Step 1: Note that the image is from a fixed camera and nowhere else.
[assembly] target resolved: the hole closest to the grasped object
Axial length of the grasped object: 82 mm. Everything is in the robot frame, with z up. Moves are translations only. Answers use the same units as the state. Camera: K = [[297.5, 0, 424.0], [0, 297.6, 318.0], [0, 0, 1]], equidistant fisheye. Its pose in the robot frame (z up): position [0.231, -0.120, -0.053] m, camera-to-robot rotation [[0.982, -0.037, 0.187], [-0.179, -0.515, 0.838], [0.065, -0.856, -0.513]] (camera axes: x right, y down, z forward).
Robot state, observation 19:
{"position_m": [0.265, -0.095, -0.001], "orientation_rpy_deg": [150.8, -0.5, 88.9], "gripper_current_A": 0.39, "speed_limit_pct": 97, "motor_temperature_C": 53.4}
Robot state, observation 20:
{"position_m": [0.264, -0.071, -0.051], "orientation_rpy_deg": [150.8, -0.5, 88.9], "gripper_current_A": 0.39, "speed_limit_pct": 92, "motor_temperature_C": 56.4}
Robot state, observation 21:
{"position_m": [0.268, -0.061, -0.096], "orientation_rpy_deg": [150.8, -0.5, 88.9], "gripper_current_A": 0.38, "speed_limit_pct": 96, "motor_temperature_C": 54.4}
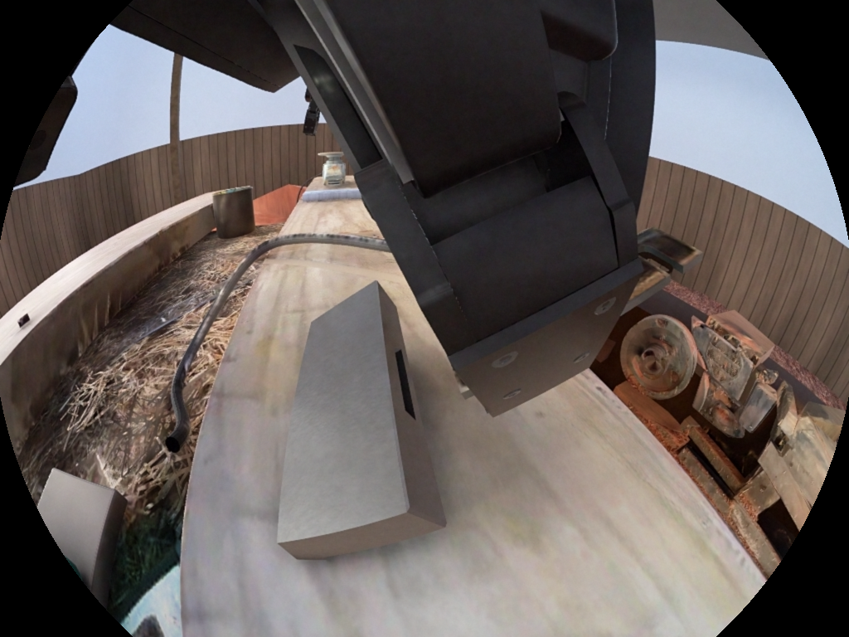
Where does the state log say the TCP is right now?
[0.268, -0.061, -0.096]

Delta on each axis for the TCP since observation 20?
[0.004, 0.010, -0.045]

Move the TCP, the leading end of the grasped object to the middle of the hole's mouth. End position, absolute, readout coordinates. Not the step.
[0.256, -0.060, -0.101]

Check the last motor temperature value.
54.4 C

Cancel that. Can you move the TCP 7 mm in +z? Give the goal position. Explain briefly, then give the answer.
Now at [0.268, -0.061, -0.096]
Move by [0.000, 0.000, 0.007]
x: 0.268 + 0.000 = 0.268
y: -0.061 + 0.000 = -0.061
z: -0.096 + 0.007 = -0.089
Answer: [0.268, -0.061, -0.089]
